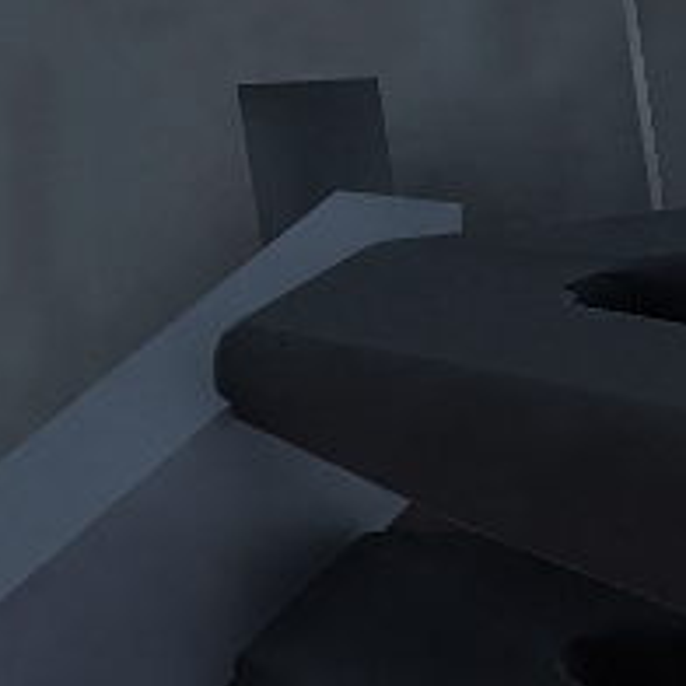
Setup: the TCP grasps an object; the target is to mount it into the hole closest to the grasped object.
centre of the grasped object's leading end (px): (400, 321)
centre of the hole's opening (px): (327, 214)
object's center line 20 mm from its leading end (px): (230, 473)
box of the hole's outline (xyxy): [236, 77, 417, 348]
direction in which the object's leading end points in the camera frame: [0.21, -0.22, 0.95]
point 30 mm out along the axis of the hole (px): (71, 434)
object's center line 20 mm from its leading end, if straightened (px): (239, 473)
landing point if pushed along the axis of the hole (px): (430, 291)

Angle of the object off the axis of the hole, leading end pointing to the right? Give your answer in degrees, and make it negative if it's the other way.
1

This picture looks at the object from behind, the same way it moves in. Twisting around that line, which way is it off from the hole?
Clockwise.

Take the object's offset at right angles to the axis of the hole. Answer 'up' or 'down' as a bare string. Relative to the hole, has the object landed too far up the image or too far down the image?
down

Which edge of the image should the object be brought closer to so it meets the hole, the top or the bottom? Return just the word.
top
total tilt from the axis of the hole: 1 degree
